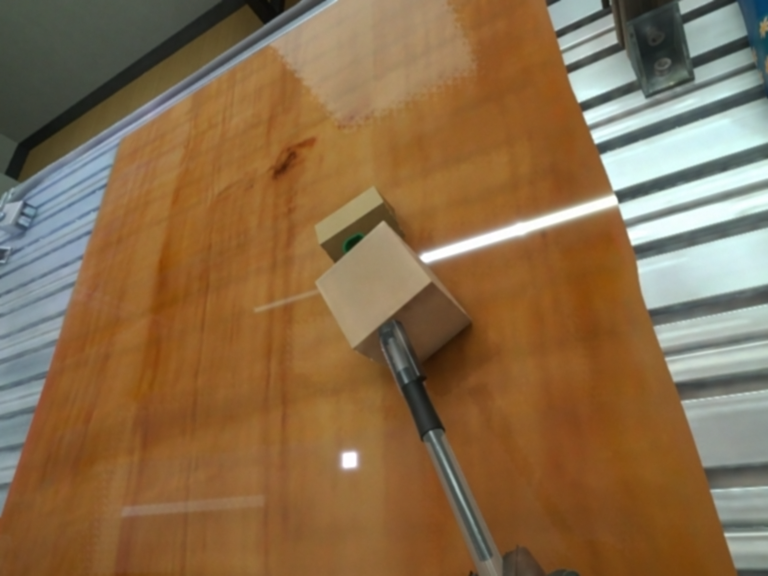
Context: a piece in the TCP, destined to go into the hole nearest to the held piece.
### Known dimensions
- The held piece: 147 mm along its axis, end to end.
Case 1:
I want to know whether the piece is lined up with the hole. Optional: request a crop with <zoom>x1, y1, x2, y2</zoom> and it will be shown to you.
<zoom>240, 160, 500, 420</zoom>
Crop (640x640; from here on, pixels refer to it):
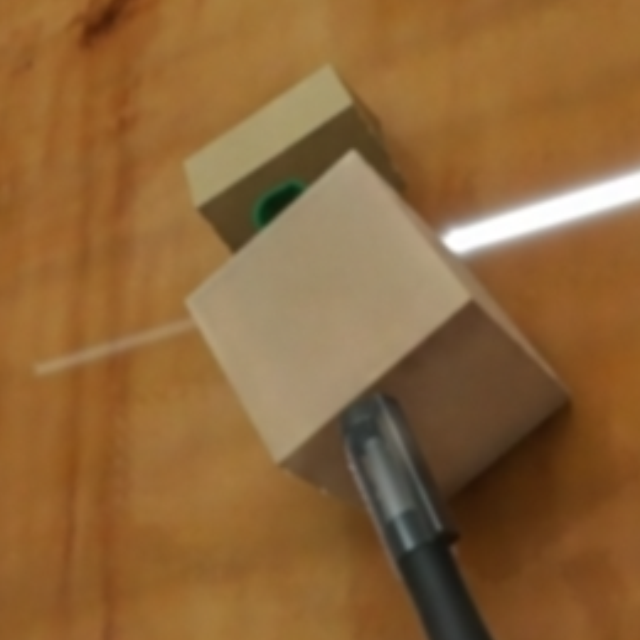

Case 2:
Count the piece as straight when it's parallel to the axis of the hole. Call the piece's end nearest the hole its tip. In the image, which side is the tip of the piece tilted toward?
Left

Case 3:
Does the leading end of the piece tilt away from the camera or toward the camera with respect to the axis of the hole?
Toward

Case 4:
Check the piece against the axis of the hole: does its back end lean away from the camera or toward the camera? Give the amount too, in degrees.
11.0 degrees away
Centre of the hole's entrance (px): (285, 210)
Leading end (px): (365, 412)
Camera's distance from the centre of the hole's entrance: 33.8 cm
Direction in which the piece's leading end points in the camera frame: [-0.30, -0.63, 0.72]
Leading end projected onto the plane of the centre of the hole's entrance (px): (286, 211)
